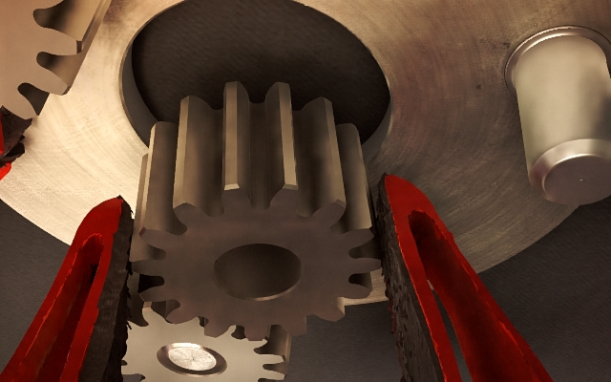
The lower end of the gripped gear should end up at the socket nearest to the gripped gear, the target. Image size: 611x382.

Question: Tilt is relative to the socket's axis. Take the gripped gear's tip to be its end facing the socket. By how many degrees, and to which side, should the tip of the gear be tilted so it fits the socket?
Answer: 9° to the right
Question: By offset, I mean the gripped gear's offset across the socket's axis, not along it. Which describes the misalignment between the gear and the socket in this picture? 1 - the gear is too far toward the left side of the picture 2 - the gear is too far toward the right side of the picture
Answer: 2
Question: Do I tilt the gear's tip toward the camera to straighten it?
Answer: Yes.
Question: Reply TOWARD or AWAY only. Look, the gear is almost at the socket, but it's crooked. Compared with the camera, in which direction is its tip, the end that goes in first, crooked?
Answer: AWAY
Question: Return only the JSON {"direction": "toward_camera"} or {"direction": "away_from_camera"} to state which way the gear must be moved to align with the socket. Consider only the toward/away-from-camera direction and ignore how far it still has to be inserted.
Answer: {"direction": "toward_camera"}
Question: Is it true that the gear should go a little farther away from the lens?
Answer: No
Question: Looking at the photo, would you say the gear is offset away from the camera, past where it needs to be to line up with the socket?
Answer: Yes
